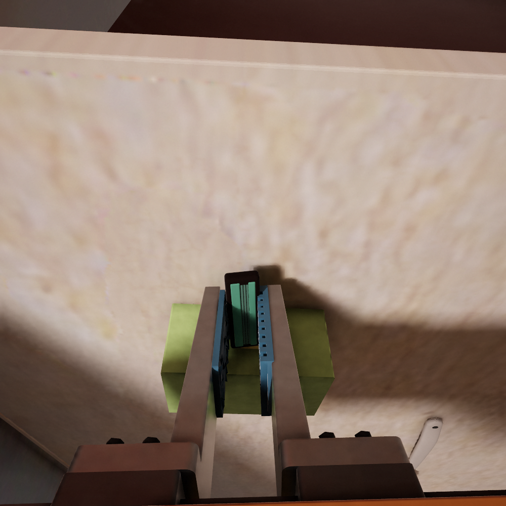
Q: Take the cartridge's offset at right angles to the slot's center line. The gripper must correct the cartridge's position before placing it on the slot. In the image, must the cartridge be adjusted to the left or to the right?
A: To the right
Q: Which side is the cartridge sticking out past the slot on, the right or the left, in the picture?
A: left
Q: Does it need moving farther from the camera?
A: Yes.
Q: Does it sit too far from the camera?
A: No.
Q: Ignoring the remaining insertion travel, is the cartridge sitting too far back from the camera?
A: No.
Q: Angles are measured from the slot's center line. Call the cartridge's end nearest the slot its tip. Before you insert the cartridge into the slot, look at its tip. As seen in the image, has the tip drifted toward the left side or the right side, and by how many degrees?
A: The right side, 7 degrees
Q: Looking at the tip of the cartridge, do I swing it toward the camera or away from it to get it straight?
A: Away
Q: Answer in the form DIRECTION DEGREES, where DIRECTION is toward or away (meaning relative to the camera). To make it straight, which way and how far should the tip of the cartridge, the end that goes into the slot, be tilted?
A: away 7
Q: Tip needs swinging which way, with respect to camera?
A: Away from the camera.
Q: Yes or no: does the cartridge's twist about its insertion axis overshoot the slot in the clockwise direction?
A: No
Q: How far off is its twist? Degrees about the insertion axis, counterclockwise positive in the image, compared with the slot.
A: +6
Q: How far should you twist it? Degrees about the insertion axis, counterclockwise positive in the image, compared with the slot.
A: -6
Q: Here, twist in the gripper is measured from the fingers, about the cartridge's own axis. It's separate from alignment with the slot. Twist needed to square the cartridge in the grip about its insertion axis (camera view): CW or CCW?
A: CW
